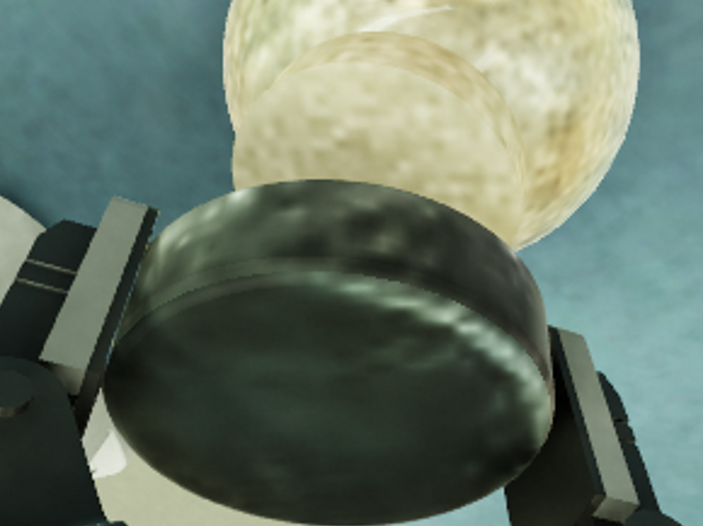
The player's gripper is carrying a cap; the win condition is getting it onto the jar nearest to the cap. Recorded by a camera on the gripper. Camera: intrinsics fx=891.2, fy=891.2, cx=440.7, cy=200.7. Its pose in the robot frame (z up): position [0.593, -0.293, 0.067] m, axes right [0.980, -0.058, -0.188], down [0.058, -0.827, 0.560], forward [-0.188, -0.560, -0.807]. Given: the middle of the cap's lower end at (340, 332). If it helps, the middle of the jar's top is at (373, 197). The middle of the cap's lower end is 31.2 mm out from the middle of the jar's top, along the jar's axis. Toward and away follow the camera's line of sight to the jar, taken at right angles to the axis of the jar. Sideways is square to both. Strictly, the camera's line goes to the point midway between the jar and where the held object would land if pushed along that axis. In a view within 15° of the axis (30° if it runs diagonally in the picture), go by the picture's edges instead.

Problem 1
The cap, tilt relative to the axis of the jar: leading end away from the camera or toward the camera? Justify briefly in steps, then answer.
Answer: Leading end at (340, 332)
10 mm back along its center line: (334, 385)
If it were straight, that would be at (321, 378)
The difference has a component of 3.0 px away from the camera
At about 4.52 px/mm, that's 3.0 / 4.52 = 0.7 mm
Its rear end leans asin(0.7 / 10) = 4° that way, so its leading end points toward the camera
Final answer: toward
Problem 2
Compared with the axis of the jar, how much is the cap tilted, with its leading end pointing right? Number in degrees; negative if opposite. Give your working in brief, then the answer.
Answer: Leading end at (340, 332)
10 mm back along its center line: (334, 385)
If it were straight, that would be at (321, 378)
The difference has a component of 14.8 px right
At about 6.75 px/mm, that's 14.8 / 6.75 = 2.2 mm
Its rear end leans asin(2.2 / 10) = 13° that way, so its leading end points left
Final answer: -13
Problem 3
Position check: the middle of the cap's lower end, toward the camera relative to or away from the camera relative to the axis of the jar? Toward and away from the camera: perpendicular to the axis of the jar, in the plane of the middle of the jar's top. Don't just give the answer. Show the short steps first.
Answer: Leading end at (340, 332), jar at (373, 197)
Gap along the axis ≈ 31.2 mm
Pushed straight on, it lands at (387, 218)
Its miss has a component of 13.8 px away from the camera
Scale that way ≈ 4.29 px/mm
Offset = 13.8 / 4.29 = 3.2 mm
Final answer: away
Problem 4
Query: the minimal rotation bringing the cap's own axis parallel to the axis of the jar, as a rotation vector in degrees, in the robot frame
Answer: [-9, -10, 0]
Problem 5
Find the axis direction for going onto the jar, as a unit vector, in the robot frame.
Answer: [0.00, 0.00, -1.00]
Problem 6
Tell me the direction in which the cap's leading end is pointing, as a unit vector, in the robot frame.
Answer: [-0.17, 0.15, -0.97]
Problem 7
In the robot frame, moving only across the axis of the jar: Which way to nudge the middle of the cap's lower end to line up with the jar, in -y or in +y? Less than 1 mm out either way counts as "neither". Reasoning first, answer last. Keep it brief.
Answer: Move right ≈ -3.9 mm, along [0.91, -0.41, 0.00]
Move away from the camera ≈ -3.2 mm, along [-0.41, -0.91, 0.00]
y: -3.9 × -0.41 + -3.2 × -0.91 = 4.5 mm
Final answer: +y
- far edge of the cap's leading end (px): (289, 438)
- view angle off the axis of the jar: 38°
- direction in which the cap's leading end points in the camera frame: [0.00, -0.68, 0.73]
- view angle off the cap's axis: 52°
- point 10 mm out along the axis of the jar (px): (358, 229)
